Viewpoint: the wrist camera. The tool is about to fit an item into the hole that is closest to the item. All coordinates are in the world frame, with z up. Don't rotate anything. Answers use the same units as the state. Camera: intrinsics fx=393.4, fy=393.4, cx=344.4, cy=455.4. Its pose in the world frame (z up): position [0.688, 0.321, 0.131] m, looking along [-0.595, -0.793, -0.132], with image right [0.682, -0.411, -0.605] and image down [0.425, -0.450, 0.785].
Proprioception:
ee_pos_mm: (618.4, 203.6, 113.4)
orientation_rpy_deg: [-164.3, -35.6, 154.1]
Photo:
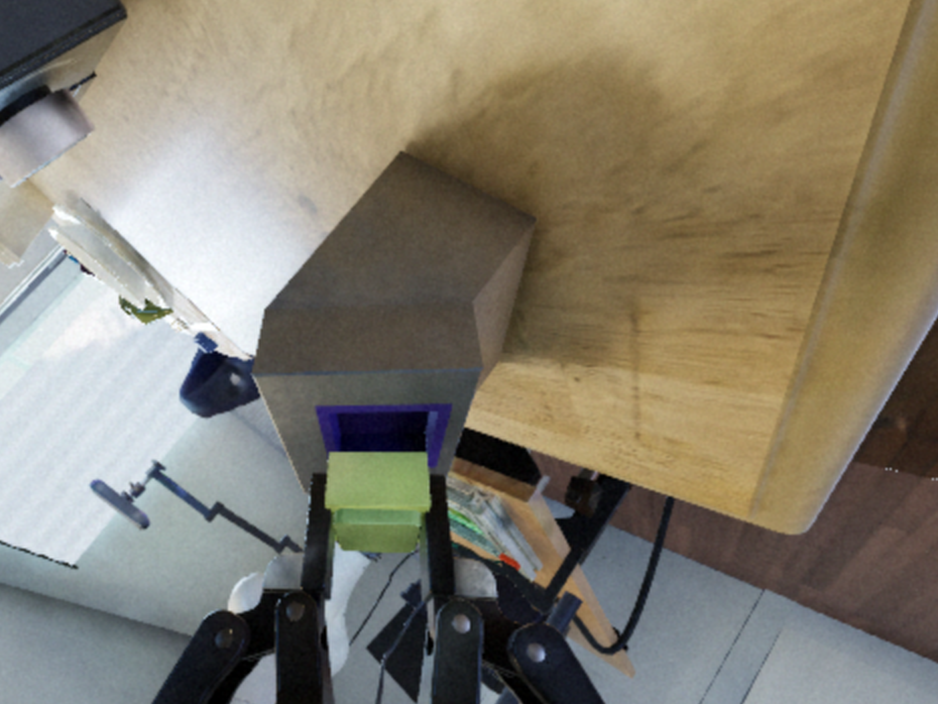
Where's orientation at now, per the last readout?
[-164.3, -35.6, 154.1]
